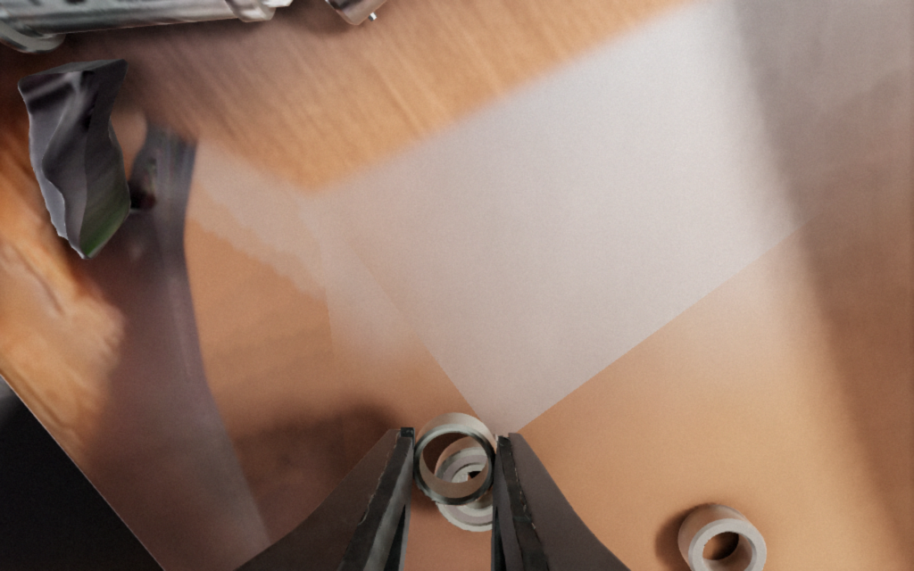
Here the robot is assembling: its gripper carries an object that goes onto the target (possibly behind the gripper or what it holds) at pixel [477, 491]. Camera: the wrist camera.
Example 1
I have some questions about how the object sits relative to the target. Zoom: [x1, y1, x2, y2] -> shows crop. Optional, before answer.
[290, 251, 610, 571]
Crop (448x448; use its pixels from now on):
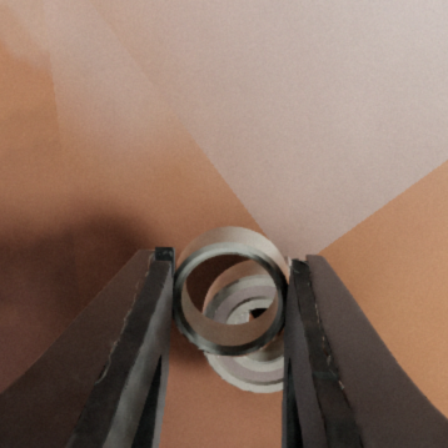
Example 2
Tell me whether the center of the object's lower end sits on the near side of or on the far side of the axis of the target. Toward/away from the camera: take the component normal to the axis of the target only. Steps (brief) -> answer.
Leading end at (231, 279), target at (262, 336)
Gap along the axis ≈ 9.3 mm
Pushed straight on, it lands at (233, 253)
Its miss has a component of 82.7 px to the near side
Scale that way ≈ 5.59 px/mm
Offset = 82.7 / 5.59 = 14.8 mm
Final answer: near side
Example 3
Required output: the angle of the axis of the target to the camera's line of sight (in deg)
31°
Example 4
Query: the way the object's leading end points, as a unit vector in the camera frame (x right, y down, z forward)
[0.04, -0.12, 0.99]
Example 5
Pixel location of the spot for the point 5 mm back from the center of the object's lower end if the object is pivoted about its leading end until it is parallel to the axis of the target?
(230, 295)
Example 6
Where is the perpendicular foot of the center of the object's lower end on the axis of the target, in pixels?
(264, 369)
